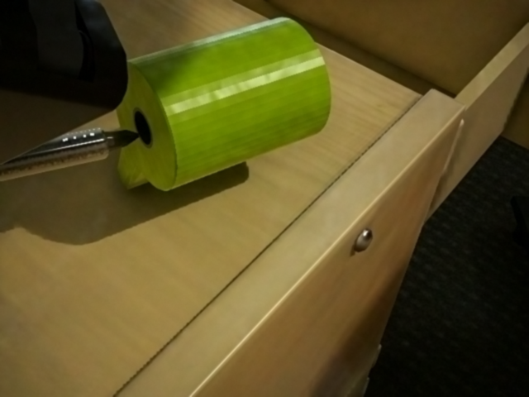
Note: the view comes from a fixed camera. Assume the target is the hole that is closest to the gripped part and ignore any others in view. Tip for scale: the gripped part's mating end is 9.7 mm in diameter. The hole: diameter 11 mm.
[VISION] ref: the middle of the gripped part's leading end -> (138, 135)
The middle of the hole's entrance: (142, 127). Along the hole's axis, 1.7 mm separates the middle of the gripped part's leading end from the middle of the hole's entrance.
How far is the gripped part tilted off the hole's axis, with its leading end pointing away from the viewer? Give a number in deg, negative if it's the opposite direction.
+7
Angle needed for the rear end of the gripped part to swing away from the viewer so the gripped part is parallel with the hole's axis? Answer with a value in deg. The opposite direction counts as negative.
+7
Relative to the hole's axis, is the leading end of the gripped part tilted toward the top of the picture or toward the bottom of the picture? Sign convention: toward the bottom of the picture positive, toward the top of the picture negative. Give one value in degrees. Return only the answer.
+6
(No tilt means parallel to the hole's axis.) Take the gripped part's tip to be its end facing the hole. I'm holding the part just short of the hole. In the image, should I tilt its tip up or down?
Up
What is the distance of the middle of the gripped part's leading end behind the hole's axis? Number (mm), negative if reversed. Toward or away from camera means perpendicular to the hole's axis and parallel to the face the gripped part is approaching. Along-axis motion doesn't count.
+1.2
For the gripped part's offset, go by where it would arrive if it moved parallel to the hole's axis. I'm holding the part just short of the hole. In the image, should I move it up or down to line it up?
up
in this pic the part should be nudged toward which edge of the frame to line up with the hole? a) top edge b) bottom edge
a
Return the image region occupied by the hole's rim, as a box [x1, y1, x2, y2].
[134, 111, 150, 144]
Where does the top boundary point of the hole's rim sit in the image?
(136, 111)
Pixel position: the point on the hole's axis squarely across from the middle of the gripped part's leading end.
(137, 129)
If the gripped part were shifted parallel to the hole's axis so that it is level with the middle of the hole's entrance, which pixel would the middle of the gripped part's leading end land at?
(143, 133)
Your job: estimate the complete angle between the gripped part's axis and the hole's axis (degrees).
9°
